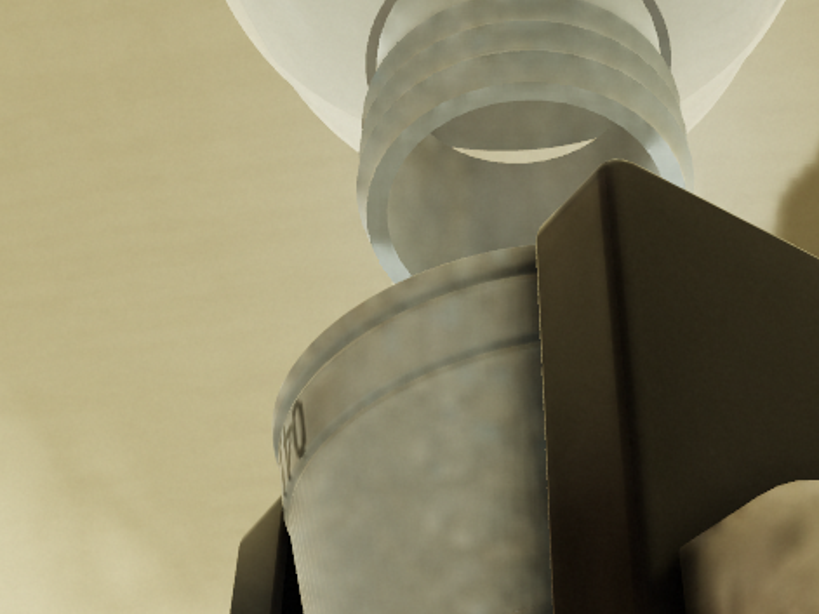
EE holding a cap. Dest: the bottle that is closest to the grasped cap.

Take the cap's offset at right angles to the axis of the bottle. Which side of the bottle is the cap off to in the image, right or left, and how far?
Left, 1 mm
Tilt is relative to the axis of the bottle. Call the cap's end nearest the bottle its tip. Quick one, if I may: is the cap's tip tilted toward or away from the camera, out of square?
Toward
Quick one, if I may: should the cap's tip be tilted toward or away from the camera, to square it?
Away
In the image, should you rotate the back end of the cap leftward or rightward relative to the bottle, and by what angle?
Leftward, 8°
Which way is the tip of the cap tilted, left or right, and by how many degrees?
Left, 8 degrees
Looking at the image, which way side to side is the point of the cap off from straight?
Left
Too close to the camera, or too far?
Too close.
